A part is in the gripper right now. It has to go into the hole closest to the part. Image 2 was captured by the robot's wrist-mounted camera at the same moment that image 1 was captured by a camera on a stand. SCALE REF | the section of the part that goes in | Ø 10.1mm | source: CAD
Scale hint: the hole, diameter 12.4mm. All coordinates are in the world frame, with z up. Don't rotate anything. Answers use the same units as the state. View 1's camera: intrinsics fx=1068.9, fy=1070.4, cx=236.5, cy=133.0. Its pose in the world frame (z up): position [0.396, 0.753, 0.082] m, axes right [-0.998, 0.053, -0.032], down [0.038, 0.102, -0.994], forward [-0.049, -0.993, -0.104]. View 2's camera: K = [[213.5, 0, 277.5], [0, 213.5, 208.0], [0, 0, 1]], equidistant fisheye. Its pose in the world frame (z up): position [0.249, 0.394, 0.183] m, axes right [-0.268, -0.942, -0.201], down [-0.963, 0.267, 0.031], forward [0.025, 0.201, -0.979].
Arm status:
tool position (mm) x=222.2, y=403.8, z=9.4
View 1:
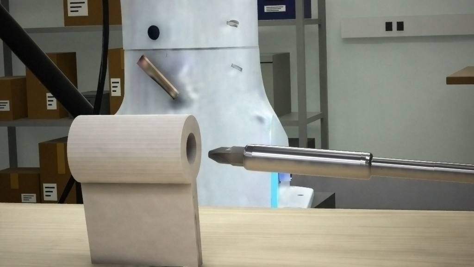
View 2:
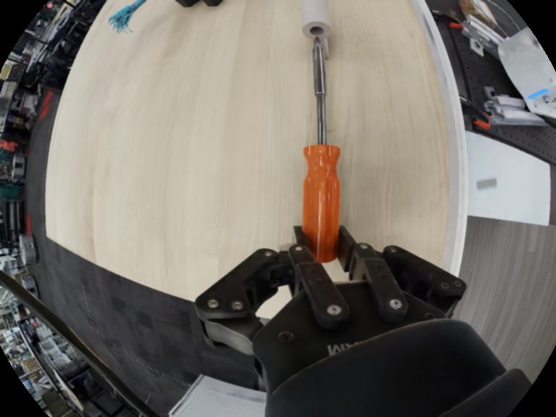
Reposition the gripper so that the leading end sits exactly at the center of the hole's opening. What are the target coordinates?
x=228.7, y=401.3, z=11.4
